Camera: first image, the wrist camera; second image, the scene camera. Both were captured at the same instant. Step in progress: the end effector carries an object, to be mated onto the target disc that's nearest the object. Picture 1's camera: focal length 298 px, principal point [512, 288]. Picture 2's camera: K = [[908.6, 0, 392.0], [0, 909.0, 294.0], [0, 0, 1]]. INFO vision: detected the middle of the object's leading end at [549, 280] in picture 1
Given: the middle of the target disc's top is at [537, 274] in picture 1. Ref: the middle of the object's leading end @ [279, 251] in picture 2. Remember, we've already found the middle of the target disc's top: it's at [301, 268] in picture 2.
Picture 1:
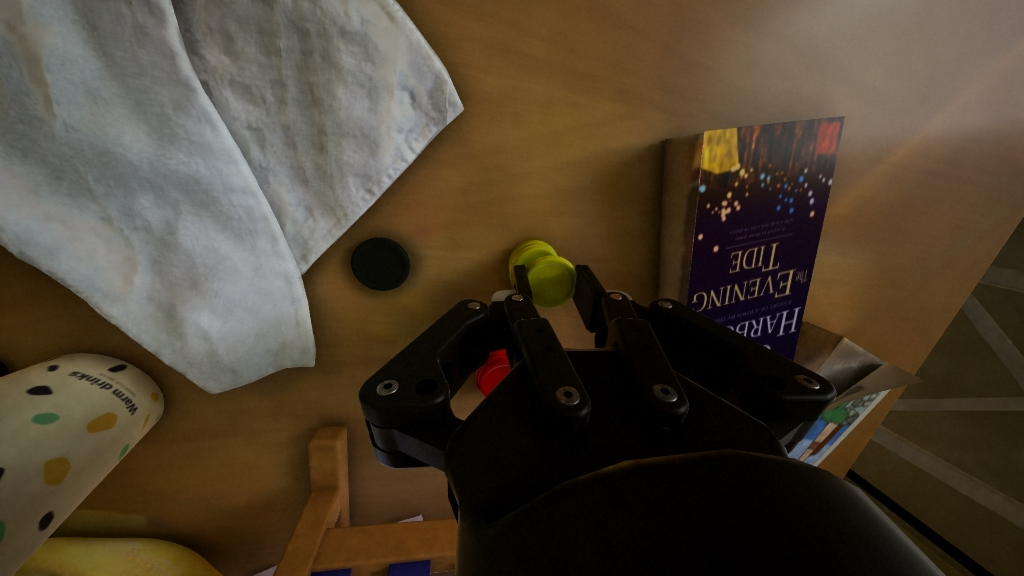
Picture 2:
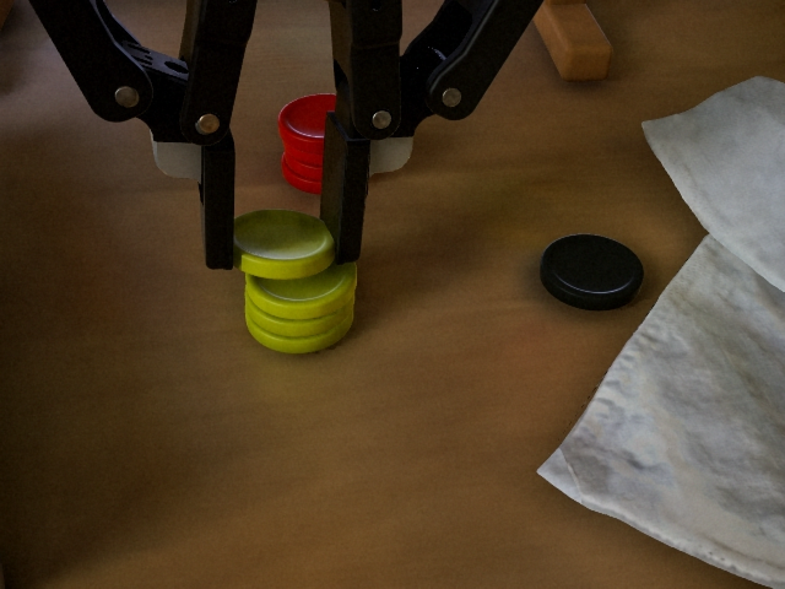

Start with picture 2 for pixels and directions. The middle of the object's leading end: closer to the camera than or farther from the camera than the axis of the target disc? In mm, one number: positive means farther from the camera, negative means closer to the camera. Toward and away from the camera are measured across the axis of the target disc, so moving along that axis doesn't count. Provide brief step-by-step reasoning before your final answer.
Picture 2: leading end at [279, 251], target disc at [301, 268]
Picture 1: leading end at [549, 280], target disc at [537, 274]
Let g be the gap along the axis, d the offset away from picture 2's camera, and s the offset to the right in picture 2
s ≈ -5.8 mm
In picture 2 it looks 5.3 mm out along the axis: 0.76 g + 0.65 d + 0.01 s = 5.3
In picture 1 it looks 3.1 mm across the axis (right is positive): -0.72 d - 0.69 s = 3.1
Solving: g = 6.0 mm, d = 1.3 mm
Final answer: 1.3

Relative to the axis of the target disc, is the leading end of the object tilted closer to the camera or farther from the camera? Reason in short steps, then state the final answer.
Leading end at [279, 251]
10 mm back along its center line: [280, 220]
If it were straight, that would be at [276, 223]
The difference has a component of 3.4 px farther from the camera
At about 2.2 px/mm, that's 3.4 / 2.2 = 1.5 mm
Its rear end leans asin(1.5 / 10) = 9° that way, so its leading end points closer to the camera
Final answer: closer

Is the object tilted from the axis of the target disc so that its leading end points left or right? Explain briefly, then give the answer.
Leading end at [279, 251]
10 mm back along its center line: [280, 220]
If it were straight, that would be at [276, 223]
The difference has a component of 4.3 px right
At about 3.66 px/mm, that's 4.3 / 3.66 = 1.2 mm
Its rear end leans asin(1.2 / 10) = 7° that way, so its leading end points left
Final answer: left

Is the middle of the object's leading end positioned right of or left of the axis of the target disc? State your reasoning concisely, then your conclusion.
Leading end at [279, 251], target disc at [301, 268]
Gap along the axis ≈ 5.9 mm
Pushed straight on, it lands at [280, 267]
Its miss has a component of 20.3 px left
Scale that way ≈ 3.52 px/mm
Offset = 20.3 / 3.52 = 5.8 mm
Final answer: left

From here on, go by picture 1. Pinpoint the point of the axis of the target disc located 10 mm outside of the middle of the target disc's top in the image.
[541, 279]

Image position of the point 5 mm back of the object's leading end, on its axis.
[550, 284]

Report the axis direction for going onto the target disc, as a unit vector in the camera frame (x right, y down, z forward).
[-0.17, -0.35, 0.92]

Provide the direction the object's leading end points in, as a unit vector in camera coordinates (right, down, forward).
[-0.04, -0.48, 0.88]

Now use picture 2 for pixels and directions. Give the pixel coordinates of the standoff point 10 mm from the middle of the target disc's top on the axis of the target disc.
[299, 241]

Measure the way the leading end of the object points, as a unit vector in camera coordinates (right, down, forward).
[-0.11, 0.84, 0.53]

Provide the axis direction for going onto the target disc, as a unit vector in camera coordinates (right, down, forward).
[-0.01, 0.74, 0.67]

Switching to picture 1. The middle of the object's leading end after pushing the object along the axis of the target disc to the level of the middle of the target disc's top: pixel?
[546, 277]
